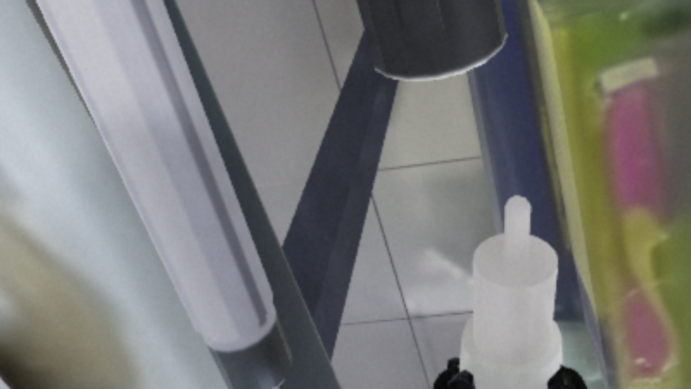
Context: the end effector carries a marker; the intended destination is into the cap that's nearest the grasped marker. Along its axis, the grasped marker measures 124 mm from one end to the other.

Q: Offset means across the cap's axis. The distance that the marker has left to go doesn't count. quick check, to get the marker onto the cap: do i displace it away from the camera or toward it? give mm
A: away from the camera, 3 mm

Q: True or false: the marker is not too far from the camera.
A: True

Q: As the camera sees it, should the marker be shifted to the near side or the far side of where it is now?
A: the far side

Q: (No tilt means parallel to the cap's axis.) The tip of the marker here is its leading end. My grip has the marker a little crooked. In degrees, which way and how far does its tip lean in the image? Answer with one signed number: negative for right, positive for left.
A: -10°

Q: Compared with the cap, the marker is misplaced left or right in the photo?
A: Right

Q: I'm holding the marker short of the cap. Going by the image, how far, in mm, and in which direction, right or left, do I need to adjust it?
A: 4 mm, left
